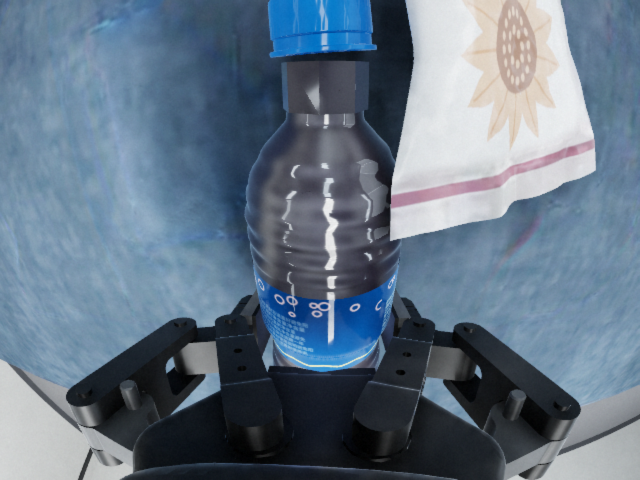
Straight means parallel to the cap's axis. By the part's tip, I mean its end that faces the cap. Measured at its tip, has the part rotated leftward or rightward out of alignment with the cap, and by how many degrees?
Rightward, 4°
